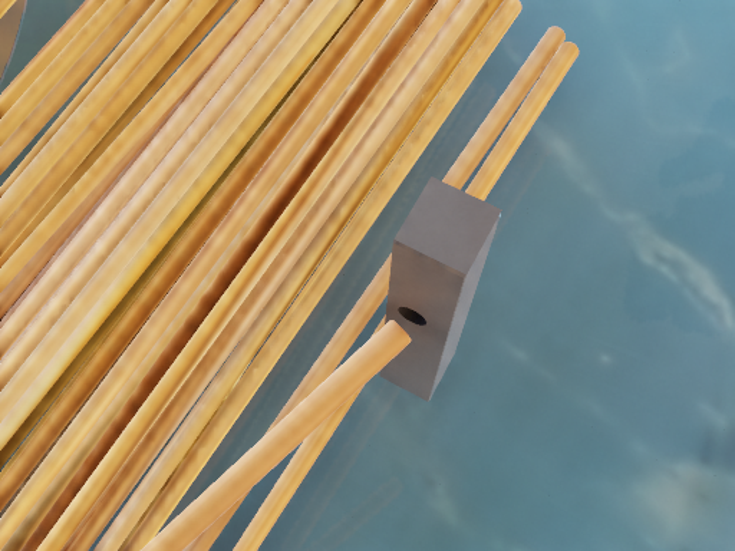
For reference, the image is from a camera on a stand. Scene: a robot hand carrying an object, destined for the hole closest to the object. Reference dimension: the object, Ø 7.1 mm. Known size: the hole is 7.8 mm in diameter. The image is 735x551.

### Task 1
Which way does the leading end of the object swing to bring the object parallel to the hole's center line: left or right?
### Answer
Left
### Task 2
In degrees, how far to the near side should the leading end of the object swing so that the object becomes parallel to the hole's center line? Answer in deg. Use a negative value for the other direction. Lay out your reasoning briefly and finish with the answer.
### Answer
If it were straight, the object would be seen about 70° from end-on
It's seen about 85° from end-on
Its back end leans 85 - 70 = 15° to the far side, so its leading end points to the near side
Answer: -15
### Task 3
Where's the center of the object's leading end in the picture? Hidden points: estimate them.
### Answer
(402, 329)
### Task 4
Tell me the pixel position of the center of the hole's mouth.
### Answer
(412, 316)
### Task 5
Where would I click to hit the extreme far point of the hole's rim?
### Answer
(409, 321)
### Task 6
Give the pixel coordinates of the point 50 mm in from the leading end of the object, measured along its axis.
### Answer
(246, 472)
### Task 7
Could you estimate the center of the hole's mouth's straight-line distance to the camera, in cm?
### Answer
21.5 cm
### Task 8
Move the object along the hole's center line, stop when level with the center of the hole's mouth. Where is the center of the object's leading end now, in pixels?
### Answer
(409, 316)
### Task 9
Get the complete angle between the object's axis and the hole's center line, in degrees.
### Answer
23°
